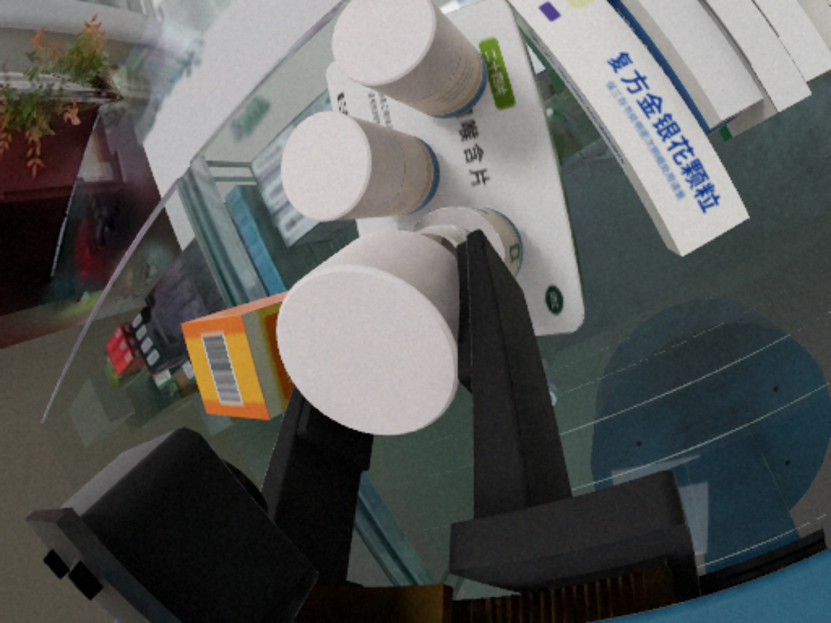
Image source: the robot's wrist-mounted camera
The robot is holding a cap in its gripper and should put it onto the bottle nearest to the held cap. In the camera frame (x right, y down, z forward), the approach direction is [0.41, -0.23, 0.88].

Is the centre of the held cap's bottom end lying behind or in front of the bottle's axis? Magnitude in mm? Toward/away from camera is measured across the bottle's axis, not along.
in front, 3.5 mm
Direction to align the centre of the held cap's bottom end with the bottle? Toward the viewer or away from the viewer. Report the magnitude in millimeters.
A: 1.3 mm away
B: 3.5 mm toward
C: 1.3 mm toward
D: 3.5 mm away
D
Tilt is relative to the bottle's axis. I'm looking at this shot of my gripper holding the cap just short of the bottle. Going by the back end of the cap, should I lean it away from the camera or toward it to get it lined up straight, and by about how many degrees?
Away from the camera, 3°
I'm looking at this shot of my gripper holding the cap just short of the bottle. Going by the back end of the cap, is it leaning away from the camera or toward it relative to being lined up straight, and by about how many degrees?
Toward the camera, 3°
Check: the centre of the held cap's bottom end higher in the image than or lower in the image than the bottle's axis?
lower
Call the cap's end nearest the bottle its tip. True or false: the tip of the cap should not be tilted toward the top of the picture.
True
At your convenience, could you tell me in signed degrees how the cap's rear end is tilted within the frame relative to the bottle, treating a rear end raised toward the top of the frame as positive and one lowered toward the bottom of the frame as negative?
-14°
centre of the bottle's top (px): (429, 269)
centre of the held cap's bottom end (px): (399, 306)
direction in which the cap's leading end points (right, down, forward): [0.27, -0.42, 0.87]
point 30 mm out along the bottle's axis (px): (385, 284)
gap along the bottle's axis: 33.6 mm
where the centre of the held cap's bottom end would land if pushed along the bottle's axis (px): (446, 284)
